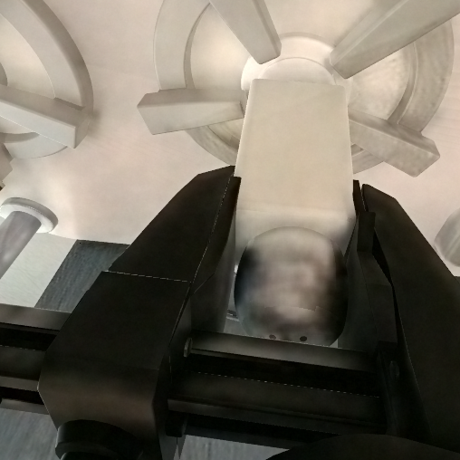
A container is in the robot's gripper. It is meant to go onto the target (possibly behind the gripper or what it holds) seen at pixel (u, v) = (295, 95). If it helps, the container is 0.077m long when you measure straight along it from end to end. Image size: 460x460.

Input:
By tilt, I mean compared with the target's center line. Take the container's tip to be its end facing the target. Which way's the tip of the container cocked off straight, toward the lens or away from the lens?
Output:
Away

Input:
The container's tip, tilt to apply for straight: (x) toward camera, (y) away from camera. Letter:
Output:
x
